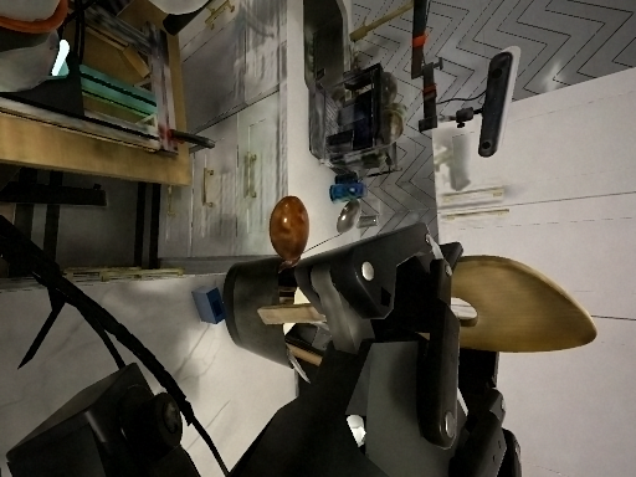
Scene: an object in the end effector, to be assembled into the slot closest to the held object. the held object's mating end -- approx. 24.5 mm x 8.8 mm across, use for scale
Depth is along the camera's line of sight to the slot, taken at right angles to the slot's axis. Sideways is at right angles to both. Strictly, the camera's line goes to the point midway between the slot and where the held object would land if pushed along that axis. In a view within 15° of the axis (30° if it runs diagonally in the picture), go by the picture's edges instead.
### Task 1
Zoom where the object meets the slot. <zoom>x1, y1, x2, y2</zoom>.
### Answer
<zoom>190, 250, 340, 400</zoom>
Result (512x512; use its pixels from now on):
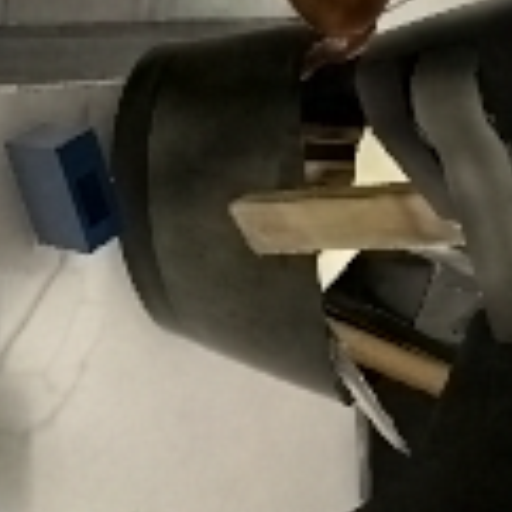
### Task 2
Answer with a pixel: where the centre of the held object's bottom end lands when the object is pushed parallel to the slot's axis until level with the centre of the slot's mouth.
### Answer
[93, 198]
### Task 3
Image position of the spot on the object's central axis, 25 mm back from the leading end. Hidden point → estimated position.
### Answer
[276, 221]
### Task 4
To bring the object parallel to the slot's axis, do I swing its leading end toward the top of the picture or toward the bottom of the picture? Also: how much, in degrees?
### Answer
6° up
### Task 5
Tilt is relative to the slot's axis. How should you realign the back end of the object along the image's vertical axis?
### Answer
Tilt it down
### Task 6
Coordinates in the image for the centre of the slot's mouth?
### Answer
[93, 198]
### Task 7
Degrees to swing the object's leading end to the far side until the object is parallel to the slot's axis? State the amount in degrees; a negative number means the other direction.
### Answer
-22
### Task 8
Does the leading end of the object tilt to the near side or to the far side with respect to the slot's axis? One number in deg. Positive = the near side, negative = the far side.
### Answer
-22
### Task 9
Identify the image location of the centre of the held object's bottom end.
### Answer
[248, 223]
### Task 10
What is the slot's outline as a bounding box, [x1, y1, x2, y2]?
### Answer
[75, 168, 110, 228]
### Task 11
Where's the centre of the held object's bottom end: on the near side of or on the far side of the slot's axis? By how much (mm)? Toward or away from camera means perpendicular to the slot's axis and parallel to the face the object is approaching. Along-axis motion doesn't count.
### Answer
Hard to tell from this view: somewhere between 8.0 mm to the near side and 3.0 mm to the far side. A closer look or another angle would help.
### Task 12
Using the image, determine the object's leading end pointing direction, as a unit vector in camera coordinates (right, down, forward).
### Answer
[-0.64, 0.29, 0.71]
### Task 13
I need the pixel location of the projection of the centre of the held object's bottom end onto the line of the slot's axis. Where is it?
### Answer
[248, 223]
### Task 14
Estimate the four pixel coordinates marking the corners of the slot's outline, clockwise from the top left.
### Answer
[75, 180], [95, 168], [110, 215], [91, 228]
